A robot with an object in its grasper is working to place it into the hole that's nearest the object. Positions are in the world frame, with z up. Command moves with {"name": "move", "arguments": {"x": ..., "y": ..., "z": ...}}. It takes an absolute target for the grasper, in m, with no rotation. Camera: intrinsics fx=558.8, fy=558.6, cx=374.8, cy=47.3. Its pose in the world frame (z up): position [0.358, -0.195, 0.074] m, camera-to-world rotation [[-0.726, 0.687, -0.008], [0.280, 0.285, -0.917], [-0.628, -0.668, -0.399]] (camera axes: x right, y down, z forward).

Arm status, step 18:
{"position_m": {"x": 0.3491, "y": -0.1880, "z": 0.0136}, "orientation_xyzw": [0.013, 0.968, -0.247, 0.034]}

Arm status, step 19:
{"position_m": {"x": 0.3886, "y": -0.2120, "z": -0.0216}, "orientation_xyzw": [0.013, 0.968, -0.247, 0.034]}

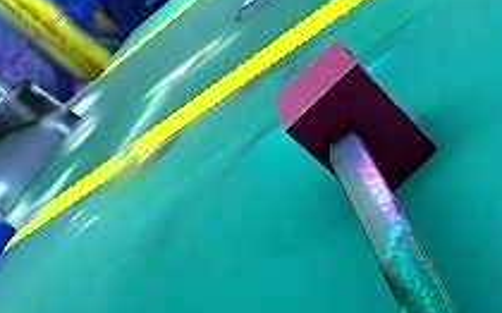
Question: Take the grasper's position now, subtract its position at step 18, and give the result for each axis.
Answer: {"x": 0.0395, "y": -0.0240, "z": -0.0352}
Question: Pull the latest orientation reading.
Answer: [0.013, 0.968, -0.247, 0.034]
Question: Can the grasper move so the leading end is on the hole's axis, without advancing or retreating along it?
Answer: {"name": "move", "arguments": {"x": 0.3879, "y": -0.2120, "z": -0.0202}}
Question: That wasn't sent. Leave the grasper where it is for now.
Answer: {"name": "move", "arguments": {"x": 0.3886, "y": -0.2120, "z": -0.0216}}
